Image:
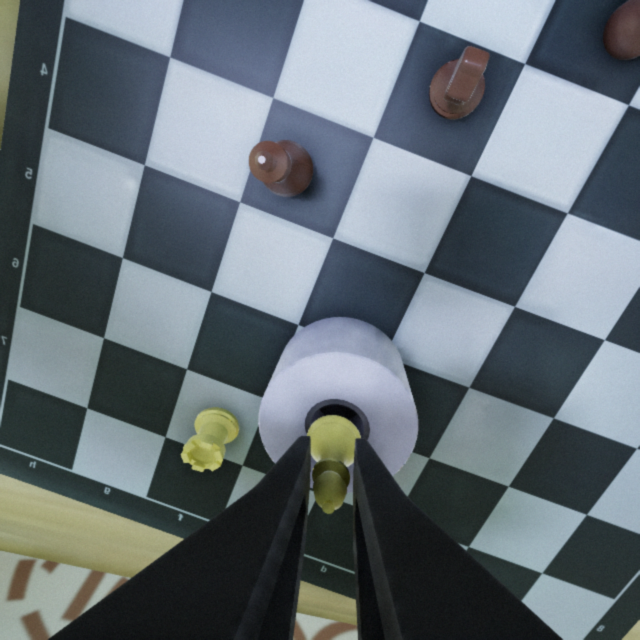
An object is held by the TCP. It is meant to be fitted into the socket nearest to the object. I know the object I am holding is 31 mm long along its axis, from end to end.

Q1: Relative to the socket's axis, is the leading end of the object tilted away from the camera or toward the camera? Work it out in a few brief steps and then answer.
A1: If it were straight, the object would be seen about 33° from end-on
It's seen about 28° from end-on
Its rear end leans 33 - 28 = 5° toward the camera, so its leading end points away from the camera
So: away
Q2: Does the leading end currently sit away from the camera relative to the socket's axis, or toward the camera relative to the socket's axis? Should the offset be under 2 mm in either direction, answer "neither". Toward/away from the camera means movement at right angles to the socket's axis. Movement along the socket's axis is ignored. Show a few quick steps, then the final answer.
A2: Leading end at [334, 439], socket at [337, 427]
Gap along the axis ≈ 6.9 mm
Pushed straight in, it lands at [335, 427]
Its miss has a component of 0.5 px toward the camera
Scale that way ≈ 2.72 px/mm
Offset = 0.5 / 2.72 = 0.2 mm
So: neither
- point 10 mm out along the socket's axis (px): [335, 445]
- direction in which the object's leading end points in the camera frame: [0.05, -0.20, 0.98]
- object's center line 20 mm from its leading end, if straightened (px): [330, 483]
